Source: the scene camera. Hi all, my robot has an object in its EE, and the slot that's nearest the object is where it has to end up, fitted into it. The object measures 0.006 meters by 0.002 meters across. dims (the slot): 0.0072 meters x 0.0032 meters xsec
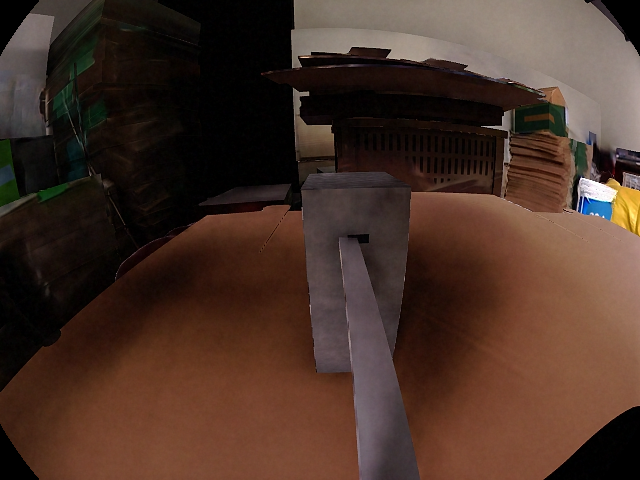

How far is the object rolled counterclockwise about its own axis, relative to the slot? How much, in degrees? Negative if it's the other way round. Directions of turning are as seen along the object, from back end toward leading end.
-3
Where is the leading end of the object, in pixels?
(347, 240)
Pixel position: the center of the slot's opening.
(358, 239)
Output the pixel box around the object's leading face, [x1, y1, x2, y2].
[338, 237, 357, 243]
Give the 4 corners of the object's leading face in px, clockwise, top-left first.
(339, 237), (357, 237), (356, 243), (338, 243)
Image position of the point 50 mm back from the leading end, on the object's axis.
(369, 351)
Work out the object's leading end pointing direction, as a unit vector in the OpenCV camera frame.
[0.03, -0.35, 0.94]
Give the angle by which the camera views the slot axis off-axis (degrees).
22°
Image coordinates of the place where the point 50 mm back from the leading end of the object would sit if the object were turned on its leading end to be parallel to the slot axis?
(368, 355)
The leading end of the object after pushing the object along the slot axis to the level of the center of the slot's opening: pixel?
(347, 240)
